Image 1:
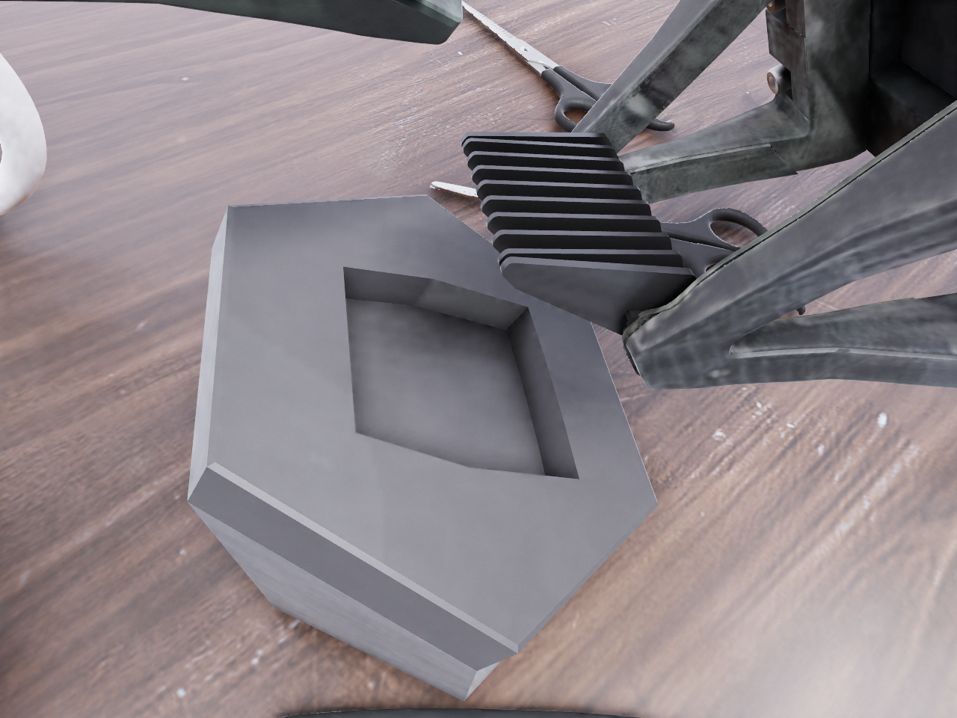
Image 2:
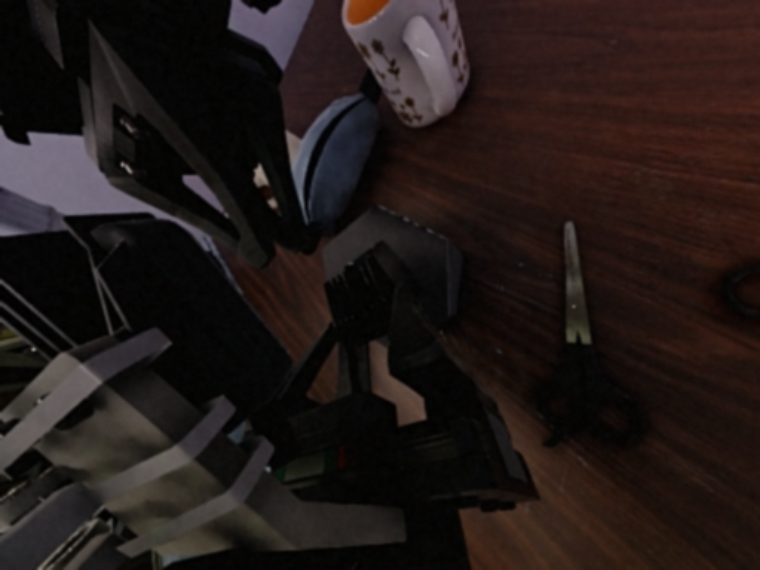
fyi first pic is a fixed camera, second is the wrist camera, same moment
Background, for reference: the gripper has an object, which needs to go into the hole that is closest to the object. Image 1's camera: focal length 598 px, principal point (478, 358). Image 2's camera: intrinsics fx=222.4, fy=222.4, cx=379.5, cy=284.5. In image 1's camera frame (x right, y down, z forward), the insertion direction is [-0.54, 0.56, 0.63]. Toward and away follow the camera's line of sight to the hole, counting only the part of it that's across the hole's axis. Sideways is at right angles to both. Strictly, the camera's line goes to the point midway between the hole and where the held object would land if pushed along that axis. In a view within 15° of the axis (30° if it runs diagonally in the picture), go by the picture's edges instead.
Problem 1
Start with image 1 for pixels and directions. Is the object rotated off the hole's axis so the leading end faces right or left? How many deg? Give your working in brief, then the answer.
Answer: Leading end at (573, 261)
10 mm back along its center line: (608, 226)
If it were straight, that would be at (606, 227)
The difference has a component of 0.9 px right
At about 5.13 px/mm, that's 0.9 / 5.13 = 0.2 mm
Its rear end leans asin(0.2 / 10) = 1° that way, so its leading end points left
Answer: Left, 1°
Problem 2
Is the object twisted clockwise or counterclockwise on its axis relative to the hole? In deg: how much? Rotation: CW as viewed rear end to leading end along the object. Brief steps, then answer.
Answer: Across its leading end, its midline runs from (474, 207) to (652, 304)
Matched to the hole, that would run from (475, 212) to (649, 300)
So it's rolled about 3° clockwise
Answer: Clockwise, 3°
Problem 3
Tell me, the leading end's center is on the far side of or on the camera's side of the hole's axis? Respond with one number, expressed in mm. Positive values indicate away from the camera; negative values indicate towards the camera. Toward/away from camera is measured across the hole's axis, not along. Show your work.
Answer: Image 1: leading end at (573, 261), hole at (461, 365)
Image 2: leading end at (368, 300), hole at (380, 282)
Let g be the gap along the axis, d the offset away from image 1's camera, and s the offset to the right in image 1
s ≈ 2.1 mm
In image 1 it looks 31.2 mm out along the axis: 0.76 g + 0.65 d - 0.01 s = 31.2
In image 2 it looks 14.4 mm out along the axis: 0.42 g - 0.6 d + 0.69 s = 14.4
Solving: g = 37.2 mm, d = 4.5 mm
Answer: 4.5
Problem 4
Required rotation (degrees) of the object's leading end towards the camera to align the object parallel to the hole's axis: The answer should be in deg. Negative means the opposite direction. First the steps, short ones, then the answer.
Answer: If it were straight, the object would be seen about 63° from end-on
It's seen about 71° from end-on
Its rear end leans 71 - 63 = 8° away from the camera, so its leading end points towards the camera
Answer: -8
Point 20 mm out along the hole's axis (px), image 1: (509, 315)
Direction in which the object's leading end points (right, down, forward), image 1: [-0.60, 0.60, 0.53]
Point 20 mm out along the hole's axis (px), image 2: (372, 289)
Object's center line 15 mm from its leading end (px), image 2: (362, 309)
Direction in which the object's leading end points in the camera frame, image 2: [0.21, -0.31, 0.93]
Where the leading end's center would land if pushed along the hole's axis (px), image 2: (385, 286)
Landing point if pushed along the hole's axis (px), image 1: (476, 363)
